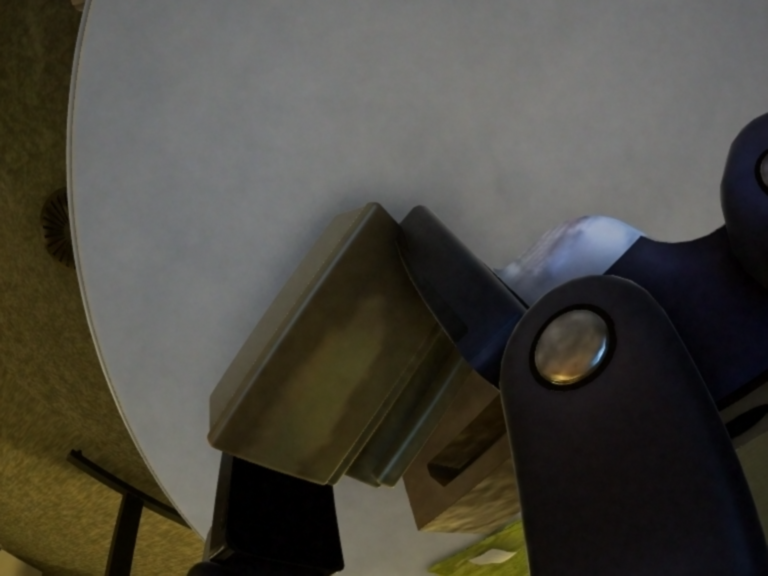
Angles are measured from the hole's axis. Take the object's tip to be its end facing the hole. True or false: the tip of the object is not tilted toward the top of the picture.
True

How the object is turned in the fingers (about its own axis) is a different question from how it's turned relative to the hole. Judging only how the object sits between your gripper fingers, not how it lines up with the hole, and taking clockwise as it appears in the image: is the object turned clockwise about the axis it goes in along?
No

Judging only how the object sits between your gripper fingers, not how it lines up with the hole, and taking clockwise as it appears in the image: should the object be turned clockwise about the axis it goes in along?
Yes

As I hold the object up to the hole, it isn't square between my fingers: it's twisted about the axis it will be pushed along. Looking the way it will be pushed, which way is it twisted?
Counterclockwise

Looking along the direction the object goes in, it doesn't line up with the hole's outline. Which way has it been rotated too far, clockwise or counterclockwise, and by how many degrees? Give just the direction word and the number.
counterclockwise 26

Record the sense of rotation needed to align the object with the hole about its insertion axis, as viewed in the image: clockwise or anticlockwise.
clockwise
